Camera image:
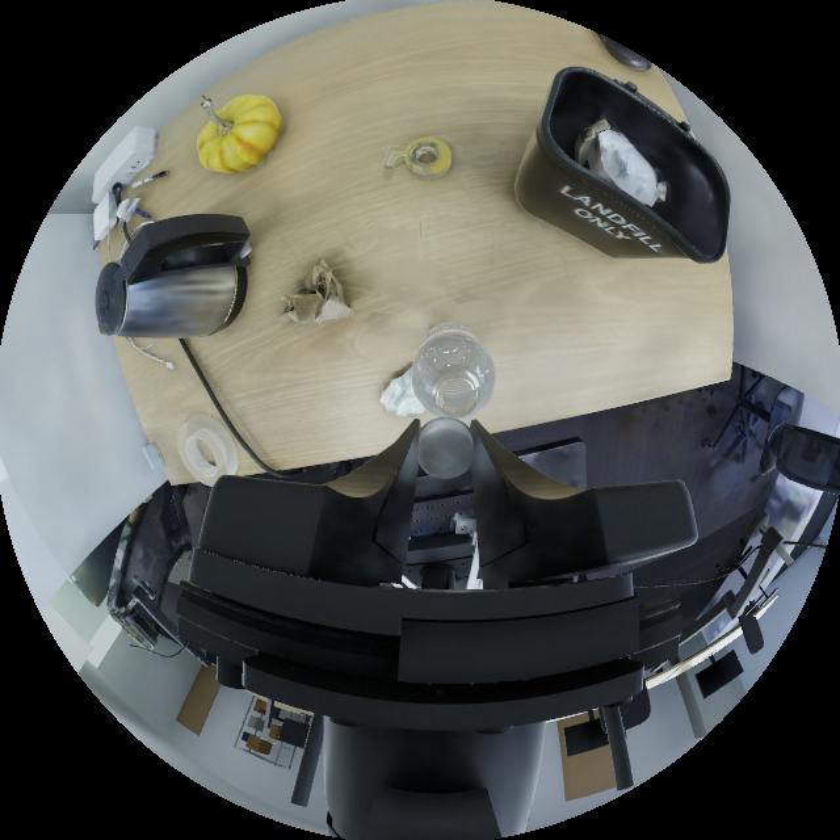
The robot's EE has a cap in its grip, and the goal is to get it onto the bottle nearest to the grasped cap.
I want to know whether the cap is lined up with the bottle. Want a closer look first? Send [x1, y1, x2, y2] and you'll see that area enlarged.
[370, 350, 510, 490]
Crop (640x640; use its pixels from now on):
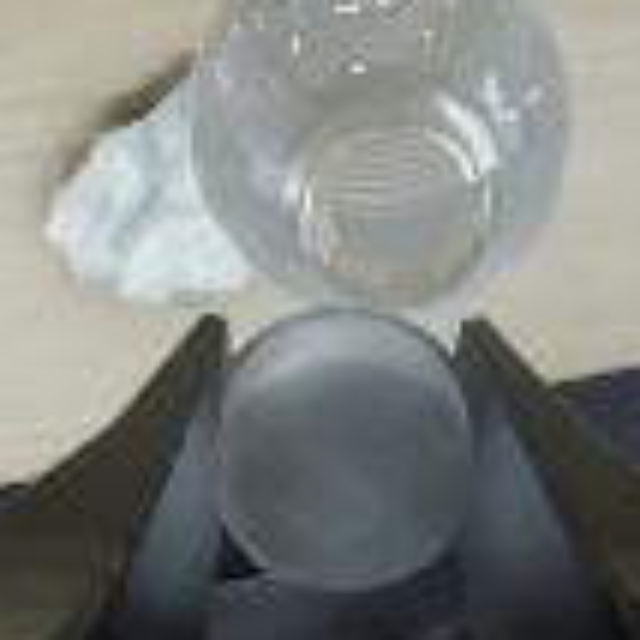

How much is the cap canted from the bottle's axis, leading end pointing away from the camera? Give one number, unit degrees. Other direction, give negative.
1.1

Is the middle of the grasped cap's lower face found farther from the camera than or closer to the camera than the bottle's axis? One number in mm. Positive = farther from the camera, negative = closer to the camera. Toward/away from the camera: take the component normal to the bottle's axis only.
10.8

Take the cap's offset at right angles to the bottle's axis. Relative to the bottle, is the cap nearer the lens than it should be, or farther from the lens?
Farther

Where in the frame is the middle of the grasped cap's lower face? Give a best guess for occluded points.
(342, 428)

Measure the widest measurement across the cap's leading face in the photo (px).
267

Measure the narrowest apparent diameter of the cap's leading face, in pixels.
240

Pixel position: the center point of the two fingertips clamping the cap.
(333, 339)

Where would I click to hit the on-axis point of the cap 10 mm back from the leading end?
(343, 473)

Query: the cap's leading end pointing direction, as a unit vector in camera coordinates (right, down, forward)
[0.07, -0.37, 0.93]

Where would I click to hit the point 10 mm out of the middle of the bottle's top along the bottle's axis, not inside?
(398, 247)

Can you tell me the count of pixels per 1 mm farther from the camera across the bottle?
7.5

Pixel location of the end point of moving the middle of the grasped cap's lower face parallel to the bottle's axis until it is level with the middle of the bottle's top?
(341, 303)

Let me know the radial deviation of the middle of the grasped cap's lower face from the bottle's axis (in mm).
13.2
